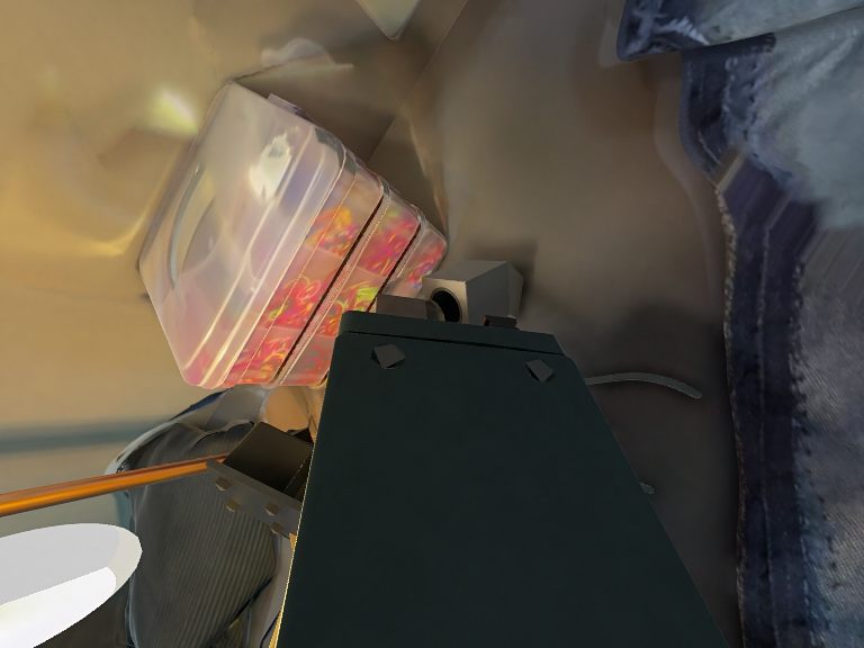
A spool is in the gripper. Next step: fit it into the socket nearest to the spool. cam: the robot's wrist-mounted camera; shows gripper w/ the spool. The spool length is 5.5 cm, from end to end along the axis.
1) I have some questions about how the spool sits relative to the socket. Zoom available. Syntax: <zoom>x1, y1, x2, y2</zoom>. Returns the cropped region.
<zoom>390, 250, 510, 370</zoom>
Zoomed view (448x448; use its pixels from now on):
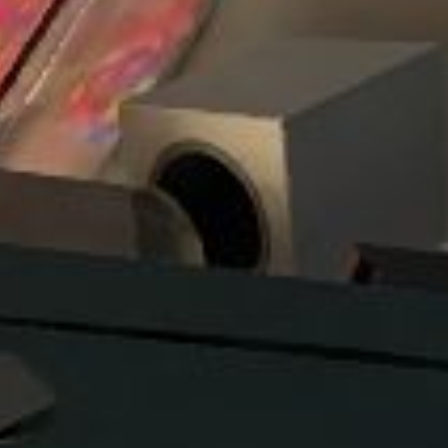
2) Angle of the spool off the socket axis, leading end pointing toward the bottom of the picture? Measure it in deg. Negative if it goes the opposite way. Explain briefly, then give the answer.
Leading end at (156, 248)
10 mm back along its center line: (110, 274)
If it were straight, that would be at (110, 273)
The difference has a component of 0.7 px toward the bottom of the picture
At about 6.89 px/mm, that's 0.7 / 6.89 = 0.1 mm
Its rear end leans asin(0.1 / 10) = 1° that way, so its leading end points toward the top of the picture
So: -1
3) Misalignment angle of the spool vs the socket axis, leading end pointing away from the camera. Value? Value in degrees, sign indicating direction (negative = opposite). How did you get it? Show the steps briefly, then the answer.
If it were straight, the spool would be seen about 48° from end-on
It's seen about 49° from end-on
Its rear end leans 49 - 48 = 1° further from the camera, so its leading end points nearer to the camera
So: -1
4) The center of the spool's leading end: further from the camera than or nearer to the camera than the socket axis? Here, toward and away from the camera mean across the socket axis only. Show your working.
Leading end at (156, 248), socket at (206, 222)
Gap along the axis ≈ 6.7 mm
Pushed straight in, it lands at (184, 233)
Its miss has a component of 24.2 px further from the camera
Scale that way ≈ 4.58 px/mm
Offset = 24.2 / 4.58 = 5.3 mm
So: Further
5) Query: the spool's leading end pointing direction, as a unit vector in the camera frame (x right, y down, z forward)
[0.66, -0.38, 0.64]
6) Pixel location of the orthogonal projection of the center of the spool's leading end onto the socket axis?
(177, 237)
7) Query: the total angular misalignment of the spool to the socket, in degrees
1
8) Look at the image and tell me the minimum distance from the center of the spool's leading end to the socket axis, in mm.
5.3
